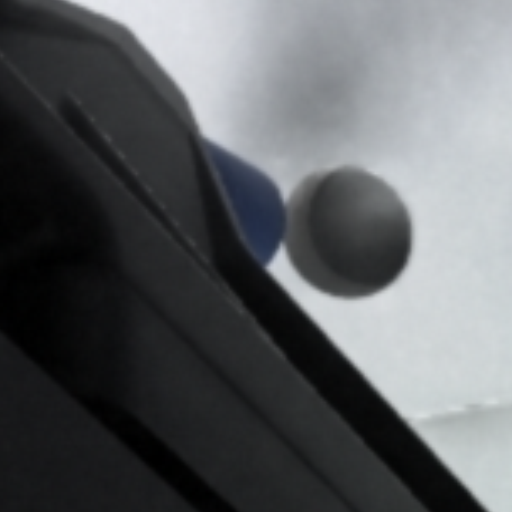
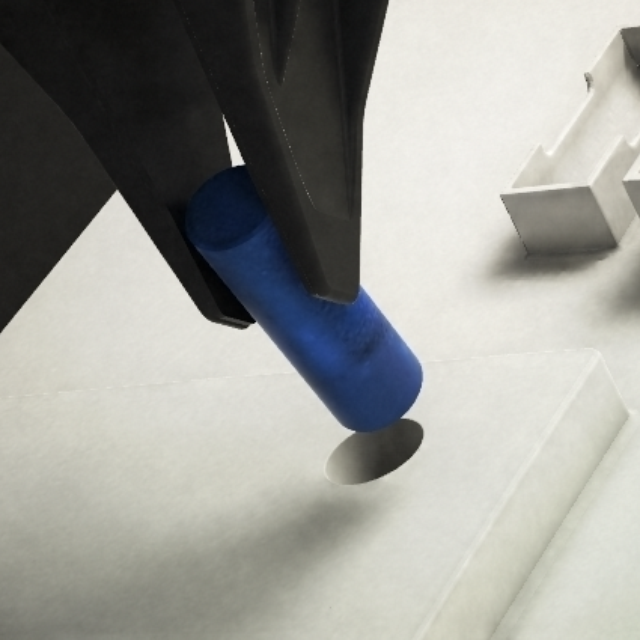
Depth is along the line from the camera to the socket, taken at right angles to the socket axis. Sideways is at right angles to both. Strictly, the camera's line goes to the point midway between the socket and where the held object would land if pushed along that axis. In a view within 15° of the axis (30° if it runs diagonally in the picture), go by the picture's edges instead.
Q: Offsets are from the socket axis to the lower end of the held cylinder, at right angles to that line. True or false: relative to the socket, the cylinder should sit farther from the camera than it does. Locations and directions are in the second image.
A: True
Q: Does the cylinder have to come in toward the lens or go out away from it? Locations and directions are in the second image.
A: out
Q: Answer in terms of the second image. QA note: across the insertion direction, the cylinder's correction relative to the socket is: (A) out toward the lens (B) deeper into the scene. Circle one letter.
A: B
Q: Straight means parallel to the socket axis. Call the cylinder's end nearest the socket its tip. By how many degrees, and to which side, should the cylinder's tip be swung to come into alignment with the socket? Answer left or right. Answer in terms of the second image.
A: 9 degrees, left
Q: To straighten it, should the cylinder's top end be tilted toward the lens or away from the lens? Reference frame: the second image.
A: Away from the lens, 18 degrees.
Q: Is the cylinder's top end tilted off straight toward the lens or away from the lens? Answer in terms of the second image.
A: Toward the lens, 18 degrees.
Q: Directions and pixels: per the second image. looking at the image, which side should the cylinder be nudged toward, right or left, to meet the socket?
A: left
